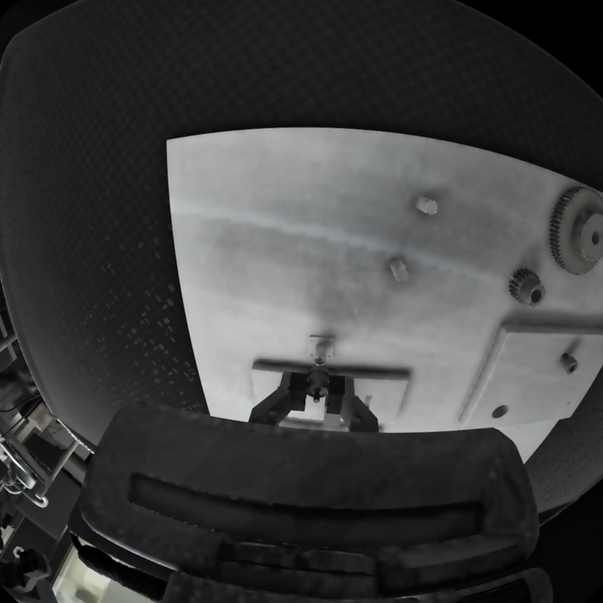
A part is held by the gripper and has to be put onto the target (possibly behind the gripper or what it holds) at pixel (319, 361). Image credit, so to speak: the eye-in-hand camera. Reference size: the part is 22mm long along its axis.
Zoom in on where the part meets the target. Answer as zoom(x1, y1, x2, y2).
zoom(280, 320, 380, 420)
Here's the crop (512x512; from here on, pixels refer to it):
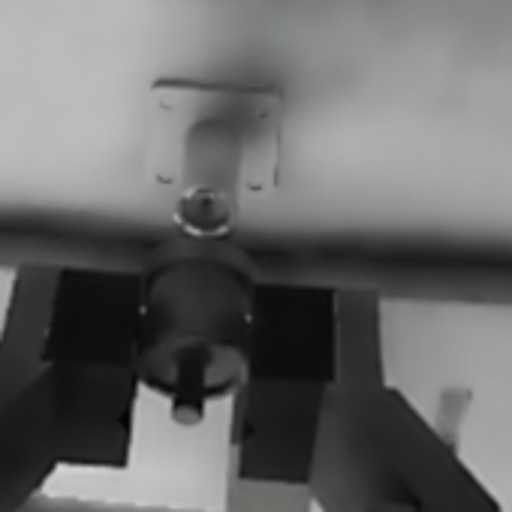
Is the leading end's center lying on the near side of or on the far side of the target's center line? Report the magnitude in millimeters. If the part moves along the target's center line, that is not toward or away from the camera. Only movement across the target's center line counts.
Far side, 2 mm
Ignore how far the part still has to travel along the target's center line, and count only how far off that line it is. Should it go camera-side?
Yes.
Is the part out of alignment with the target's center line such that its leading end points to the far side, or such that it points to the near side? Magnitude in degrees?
Near side, 7°
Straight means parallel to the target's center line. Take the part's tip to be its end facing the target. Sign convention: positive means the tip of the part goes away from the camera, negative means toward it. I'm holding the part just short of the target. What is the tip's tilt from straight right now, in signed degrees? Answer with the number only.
-7
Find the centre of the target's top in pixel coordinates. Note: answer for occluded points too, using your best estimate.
x=205, y=212
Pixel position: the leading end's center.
x=199, y=275
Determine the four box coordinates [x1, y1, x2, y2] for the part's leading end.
[139, 234, 260, 314]
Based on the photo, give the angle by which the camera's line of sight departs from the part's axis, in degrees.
48°
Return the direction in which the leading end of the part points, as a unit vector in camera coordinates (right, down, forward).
[0.11, -0.55, 0.83]
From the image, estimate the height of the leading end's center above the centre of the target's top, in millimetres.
10 mm
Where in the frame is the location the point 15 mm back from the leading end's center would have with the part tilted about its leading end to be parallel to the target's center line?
x=190, y=360
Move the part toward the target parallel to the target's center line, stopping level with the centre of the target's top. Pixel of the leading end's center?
x=205, y=227
